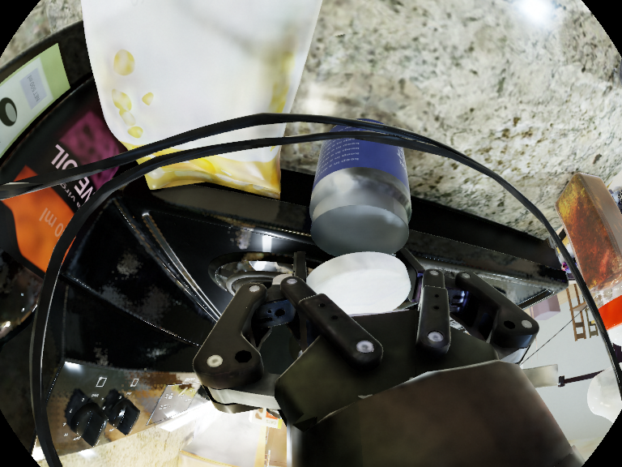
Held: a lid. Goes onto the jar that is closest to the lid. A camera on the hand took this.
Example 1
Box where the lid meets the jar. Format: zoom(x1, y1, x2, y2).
zoom(250, 160, 440, 350)
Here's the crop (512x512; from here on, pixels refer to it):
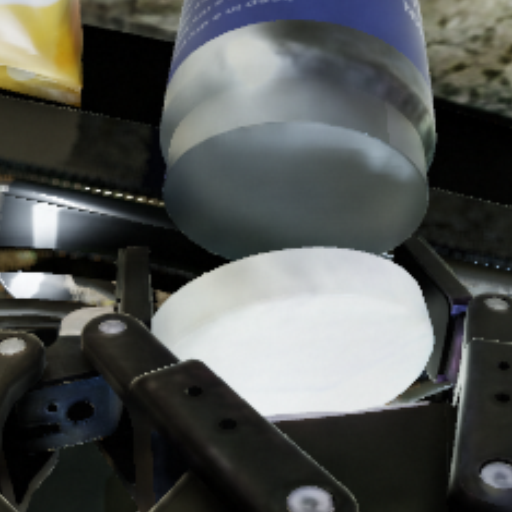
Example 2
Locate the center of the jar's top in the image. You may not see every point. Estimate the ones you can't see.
[295, 210]
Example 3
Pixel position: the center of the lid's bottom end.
[286, 338]
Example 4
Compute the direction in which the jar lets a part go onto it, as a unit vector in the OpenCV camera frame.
[0.14, -0.83, 0.54]
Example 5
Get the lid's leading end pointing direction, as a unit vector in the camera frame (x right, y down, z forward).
[-0.04, -0.71, 0.70]
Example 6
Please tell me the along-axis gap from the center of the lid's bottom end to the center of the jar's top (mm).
20.6 mm
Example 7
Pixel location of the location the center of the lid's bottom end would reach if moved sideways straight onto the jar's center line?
[291, 296]
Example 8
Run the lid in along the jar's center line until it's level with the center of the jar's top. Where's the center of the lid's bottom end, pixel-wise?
[291, 260]
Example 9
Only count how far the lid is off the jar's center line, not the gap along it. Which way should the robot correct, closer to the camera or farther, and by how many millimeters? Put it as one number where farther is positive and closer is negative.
-23.1 mm
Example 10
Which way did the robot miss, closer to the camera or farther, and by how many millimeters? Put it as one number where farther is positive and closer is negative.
+23.1 mm
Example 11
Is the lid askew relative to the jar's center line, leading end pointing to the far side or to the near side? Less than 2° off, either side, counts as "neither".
far side
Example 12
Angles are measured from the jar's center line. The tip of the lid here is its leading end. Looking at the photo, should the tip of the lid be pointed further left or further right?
It should be pointed further right.
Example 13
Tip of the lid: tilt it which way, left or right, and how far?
11.8° to the right
